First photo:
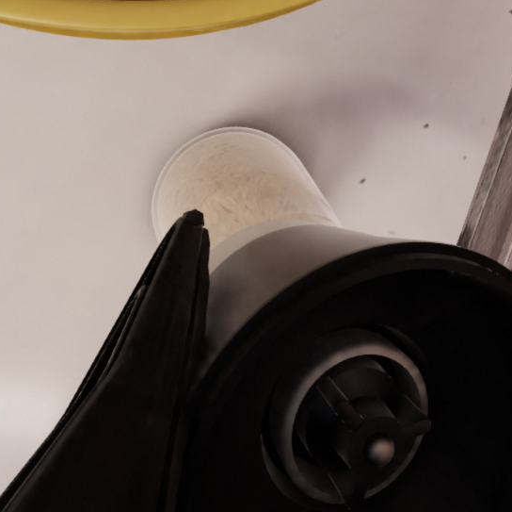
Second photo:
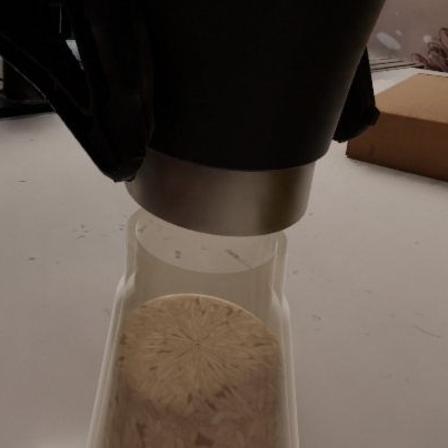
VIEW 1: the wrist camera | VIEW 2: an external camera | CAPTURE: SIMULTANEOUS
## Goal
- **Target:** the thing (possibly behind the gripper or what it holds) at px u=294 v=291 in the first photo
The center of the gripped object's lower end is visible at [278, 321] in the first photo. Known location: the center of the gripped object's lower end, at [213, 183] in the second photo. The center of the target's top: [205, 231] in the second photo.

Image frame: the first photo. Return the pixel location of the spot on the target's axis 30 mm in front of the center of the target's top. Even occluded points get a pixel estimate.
[338, 355]
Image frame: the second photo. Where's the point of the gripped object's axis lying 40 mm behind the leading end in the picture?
[232, 32]
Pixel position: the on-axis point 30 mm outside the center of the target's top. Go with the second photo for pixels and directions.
[212, 115]
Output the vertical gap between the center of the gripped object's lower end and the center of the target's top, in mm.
9.9 mm
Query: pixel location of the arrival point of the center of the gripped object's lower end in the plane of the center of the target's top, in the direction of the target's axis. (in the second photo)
[211, 219]
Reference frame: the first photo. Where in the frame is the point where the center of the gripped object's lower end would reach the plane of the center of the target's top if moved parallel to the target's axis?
[268, 302]
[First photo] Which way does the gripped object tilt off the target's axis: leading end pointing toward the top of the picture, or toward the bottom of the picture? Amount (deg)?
down, 4°
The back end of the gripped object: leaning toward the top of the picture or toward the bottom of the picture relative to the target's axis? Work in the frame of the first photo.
up
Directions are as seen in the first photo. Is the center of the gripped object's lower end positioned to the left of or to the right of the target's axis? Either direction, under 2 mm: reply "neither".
left
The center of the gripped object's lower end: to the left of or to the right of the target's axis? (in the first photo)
left
